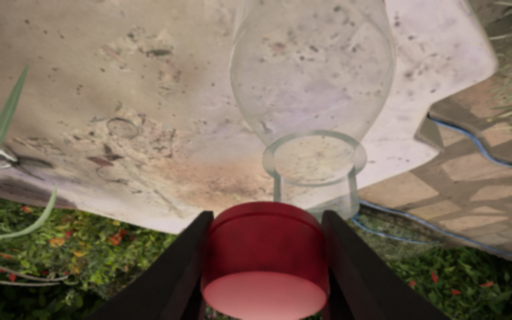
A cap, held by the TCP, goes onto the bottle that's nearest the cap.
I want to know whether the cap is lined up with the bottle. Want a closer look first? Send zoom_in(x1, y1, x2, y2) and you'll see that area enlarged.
zoom_in(160, 40, 440, 320)
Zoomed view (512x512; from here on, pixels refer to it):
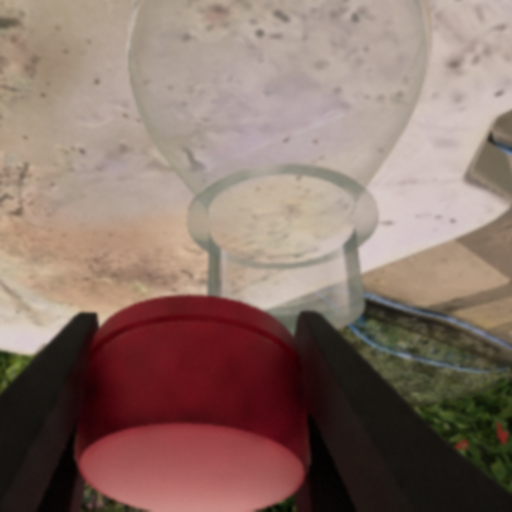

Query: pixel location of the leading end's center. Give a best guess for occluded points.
(194, 358)

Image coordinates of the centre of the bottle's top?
(284, 309)

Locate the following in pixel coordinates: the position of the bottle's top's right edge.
(364, 311)

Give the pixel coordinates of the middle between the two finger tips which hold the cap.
(195, 339)

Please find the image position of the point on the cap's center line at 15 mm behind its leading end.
(191, 455)

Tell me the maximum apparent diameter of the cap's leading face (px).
208 px

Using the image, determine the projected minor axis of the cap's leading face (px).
115 px

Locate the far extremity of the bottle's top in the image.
(279, 337)

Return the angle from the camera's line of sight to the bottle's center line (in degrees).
66.8°

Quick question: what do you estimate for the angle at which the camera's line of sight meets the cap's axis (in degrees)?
57.8°

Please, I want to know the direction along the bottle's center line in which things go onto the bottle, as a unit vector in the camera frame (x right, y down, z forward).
[0.06, -0.85, 0.53]

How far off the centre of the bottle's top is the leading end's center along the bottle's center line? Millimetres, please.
9.0 mm

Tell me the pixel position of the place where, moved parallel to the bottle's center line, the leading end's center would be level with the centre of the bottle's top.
(196, 304)

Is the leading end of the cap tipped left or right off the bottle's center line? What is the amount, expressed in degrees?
left, 1.9°

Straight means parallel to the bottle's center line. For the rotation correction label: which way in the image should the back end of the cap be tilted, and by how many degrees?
Left, 1.9°

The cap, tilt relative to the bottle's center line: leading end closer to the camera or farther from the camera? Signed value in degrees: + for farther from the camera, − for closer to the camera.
+13.8

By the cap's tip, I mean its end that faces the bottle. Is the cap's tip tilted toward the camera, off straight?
No.

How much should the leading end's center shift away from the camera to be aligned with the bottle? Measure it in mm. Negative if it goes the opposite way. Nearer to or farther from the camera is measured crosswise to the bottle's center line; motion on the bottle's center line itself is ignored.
+1.4

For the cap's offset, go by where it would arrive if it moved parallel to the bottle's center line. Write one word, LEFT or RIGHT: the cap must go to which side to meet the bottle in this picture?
RIGHT

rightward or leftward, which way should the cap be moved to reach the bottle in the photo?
rightward
